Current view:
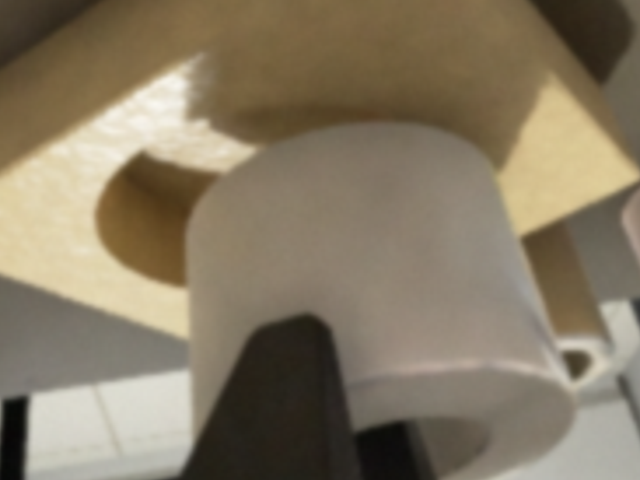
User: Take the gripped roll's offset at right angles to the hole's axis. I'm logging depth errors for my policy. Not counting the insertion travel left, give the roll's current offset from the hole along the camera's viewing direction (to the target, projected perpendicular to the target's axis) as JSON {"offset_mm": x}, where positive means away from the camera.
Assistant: {"offset_mm": 3.9}

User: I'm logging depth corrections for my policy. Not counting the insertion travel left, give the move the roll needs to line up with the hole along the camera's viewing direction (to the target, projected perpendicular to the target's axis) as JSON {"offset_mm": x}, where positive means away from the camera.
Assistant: {"offset_mm": -3.9}

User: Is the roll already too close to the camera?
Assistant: No

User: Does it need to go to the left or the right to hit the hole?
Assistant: left

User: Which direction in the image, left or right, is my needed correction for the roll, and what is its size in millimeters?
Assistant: Left, 13.2 mm

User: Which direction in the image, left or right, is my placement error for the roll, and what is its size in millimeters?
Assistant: Right, 13.2 mm

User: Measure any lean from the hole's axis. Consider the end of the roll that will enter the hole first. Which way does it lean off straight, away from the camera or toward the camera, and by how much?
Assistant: Away from the camera, 3°

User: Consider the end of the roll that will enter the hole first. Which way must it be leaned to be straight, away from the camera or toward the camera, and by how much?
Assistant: Toward the camera, 3°
